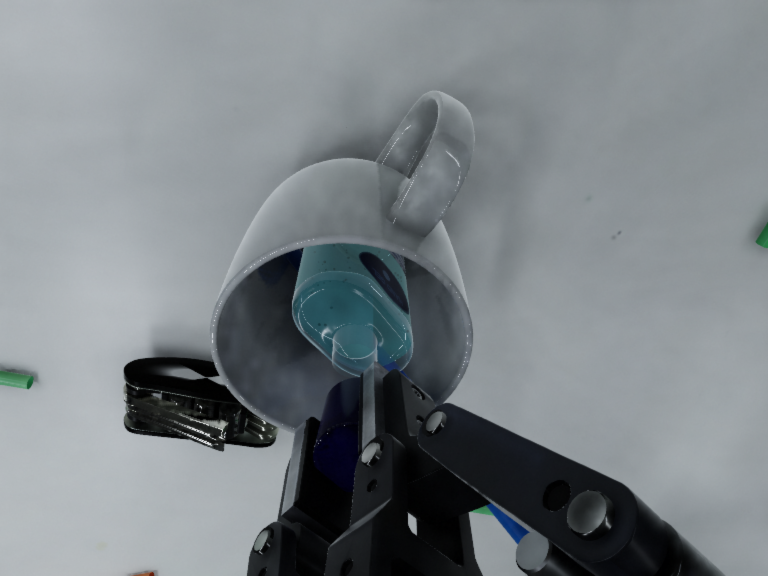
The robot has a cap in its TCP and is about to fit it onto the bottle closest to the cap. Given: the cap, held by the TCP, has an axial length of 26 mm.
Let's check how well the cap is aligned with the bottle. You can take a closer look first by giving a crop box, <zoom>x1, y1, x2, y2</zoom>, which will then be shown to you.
<zoom>250, 250, 520, 520</zoom>
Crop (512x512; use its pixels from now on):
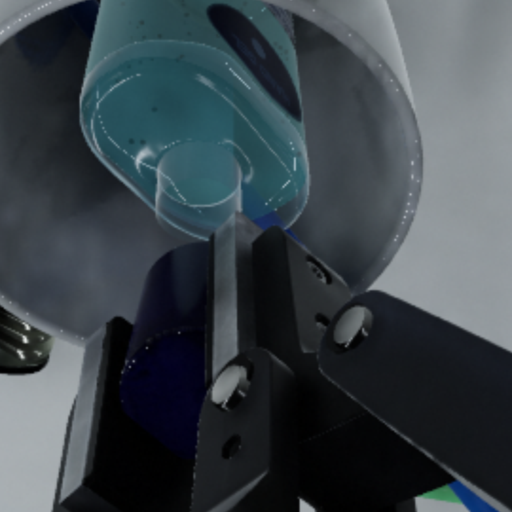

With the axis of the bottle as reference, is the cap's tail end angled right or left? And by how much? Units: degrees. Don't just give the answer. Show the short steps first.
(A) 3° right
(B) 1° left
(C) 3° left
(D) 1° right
Leading end at (208, 298)
20 mm back along its center line: (200, 371)
If it were straight, that would be at (205, 396)
The difference has a component of 6.1 px left
At about 6.6 px/mm, that's 6.1 / 6.6 = 0.9 mm
Its tail end leans asin(0.9 / 20) = 3° that way, so its leading end points right
Answer: C

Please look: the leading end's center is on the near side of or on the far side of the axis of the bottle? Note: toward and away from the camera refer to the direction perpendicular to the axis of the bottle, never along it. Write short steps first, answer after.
Leading end at (208, 298), bottle at (201, 173)
Gap along the axis ≈ 22.6 mm
Pushed straight on, it lands at (210, 208)
Its miss has a component of 34.7 px to the far side
Scale that way ≈ 4.13 px/mm
Offset = 34.7 / 4.13 = 8.4 mm
Answer: far side

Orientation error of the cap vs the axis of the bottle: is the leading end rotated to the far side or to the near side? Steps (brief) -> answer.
If it were straight, the cap would be seen about 47° from end-on
It's seen about 32° from end-on
Its tail end leans 47 - 32 = 15° to the near side, so its leading end points to the far side
Answer: far side

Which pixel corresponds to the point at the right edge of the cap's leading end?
(274, 302)

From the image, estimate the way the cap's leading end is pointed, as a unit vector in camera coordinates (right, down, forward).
[0.02, -0.34, 0.94]

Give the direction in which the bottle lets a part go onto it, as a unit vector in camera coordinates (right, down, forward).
[-0.02, -0.57, 0.82]

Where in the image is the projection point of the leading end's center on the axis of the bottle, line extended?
(198, 262)

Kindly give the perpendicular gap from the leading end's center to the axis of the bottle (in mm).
8.6
